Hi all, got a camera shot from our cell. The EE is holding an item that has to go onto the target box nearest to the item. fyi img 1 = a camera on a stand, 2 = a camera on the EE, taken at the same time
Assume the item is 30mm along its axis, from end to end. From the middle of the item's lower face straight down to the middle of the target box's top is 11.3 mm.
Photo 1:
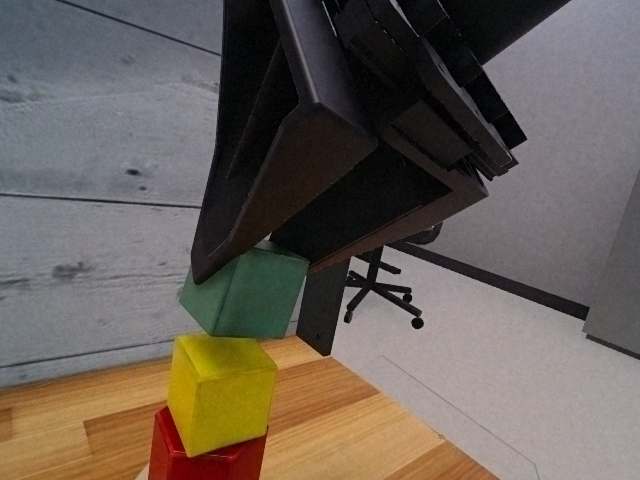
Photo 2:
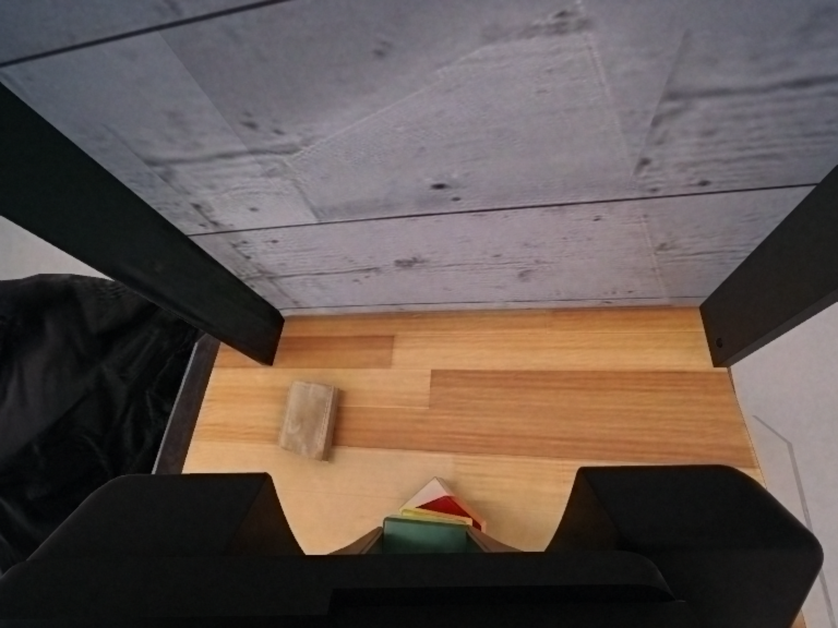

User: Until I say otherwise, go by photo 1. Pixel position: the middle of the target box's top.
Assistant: (226, 350)
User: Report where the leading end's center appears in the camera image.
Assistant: (230, 321)
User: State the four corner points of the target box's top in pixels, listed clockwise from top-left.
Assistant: (175, 335), (247, 327), (279, 365), (198, 380)
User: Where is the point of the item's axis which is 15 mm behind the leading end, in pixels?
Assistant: (243, 282)
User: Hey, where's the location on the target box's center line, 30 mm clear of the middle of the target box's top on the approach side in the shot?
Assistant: (238, 271)
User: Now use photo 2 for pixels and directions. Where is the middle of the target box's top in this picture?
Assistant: (428, 554)
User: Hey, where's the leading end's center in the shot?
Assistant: (422, 558)
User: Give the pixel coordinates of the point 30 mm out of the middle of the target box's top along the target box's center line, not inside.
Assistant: (412, 565)
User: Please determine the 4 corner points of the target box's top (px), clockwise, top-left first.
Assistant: (402, 509), (467, 522), (458, 605), (389, 587)
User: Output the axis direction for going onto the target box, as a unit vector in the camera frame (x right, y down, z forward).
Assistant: [0.21, 0.41, 0.89]
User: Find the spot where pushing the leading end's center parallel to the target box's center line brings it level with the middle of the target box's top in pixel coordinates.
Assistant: (428, 555)
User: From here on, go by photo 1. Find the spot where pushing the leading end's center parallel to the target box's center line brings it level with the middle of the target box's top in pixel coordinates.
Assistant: (226, 350)
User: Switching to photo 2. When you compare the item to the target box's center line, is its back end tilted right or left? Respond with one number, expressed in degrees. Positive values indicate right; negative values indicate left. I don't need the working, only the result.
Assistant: 12
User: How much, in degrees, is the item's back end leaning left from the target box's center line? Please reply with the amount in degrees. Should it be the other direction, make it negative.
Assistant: -12
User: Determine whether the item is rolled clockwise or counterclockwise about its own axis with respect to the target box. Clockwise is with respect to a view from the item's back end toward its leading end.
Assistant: Counterclockwise
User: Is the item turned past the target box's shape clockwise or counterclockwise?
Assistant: counterclockwise
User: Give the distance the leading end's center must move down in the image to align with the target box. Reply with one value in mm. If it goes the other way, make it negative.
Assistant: 0
